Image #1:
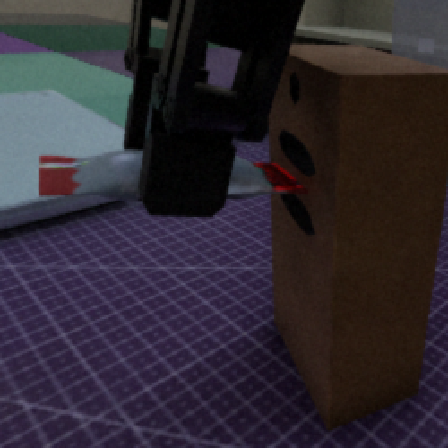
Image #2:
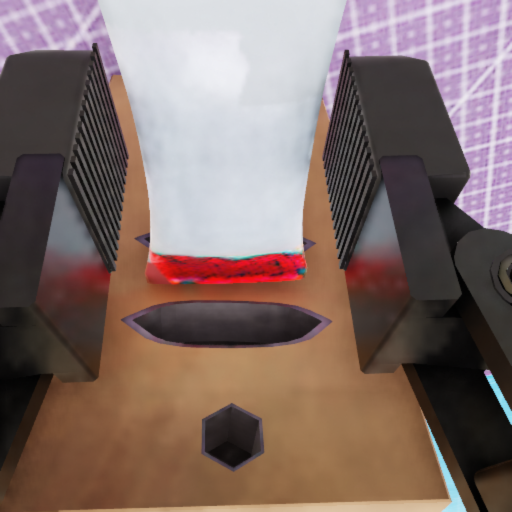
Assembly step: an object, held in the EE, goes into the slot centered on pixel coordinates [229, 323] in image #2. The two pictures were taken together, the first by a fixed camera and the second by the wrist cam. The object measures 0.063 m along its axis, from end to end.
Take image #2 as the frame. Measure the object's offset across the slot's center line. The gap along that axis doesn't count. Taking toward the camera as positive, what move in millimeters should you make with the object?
8.1 mm
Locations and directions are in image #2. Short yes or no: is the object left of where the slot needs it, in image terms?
Yes
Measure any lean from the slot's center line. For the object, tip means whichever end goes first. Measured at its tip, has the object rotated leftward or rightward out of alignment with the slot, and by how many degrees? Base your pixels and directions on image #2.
Rightward, 3°
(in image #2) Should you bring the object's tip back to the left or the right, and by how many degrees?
The left, 3°
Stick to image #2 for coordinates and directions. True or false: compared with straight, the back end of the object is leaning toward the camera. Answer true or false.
true
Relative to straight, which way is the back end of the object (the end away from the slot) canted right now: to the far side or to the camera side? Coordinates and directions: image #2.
Camera side
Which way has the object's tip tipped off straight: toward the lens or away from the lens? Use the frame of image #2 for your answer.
Away from the lens, by 10°.
